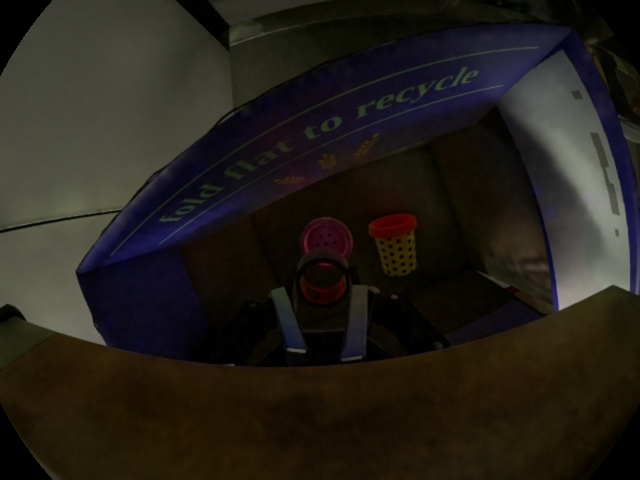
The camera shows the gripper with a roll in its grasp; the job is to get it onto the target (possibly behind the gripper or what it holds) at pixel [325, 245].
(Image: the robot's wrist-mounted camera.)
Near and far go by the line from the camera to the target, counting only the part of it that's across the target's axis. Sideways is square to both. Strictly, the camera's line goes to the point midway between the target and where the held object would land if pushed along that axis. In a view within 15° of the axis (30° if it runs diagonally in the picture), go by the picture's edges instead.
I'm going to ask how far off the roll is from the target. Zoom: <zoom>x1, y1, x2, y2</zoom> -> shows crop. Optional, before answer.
<zoom>270, 170, 420, 320</zoom>
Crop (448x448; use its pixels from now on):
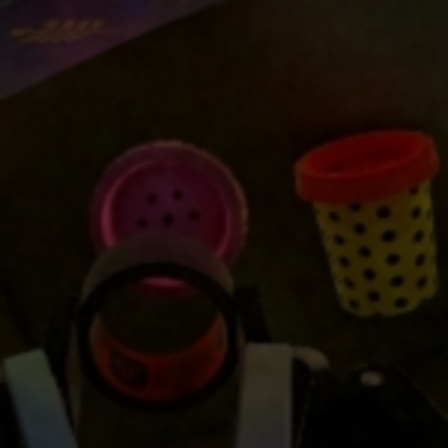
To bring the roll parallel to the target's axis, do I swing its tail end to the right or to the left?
Left
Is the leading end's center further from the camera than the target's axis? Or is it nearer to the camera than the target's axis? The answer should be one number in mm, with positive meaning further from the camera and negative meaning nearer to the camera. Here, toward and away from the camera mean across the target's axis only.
19.0
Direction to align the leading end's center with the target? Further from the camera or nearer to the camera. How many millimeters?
Nearer, 19.0 mm
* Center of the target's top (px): [165, 224]
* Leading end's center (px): [158, 302]
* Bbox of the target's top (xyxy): [88, 146, 243, 299]
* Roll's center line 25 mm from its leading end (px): [158, 340]
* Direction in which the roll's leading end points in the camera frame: [0.01, -0.29, 0.96]
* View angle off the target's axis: 13°
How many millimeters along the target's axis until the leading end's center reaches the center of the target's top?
Can't tell exactly from nearly end-on: probably 12 to 36 mm. A look from the side would help.
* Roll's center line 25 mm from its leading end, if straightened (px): [147, 330]
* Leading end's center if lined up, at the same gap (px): [159, 235]
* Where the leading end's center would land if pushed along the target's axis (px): [164, 287]
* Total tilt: 9°
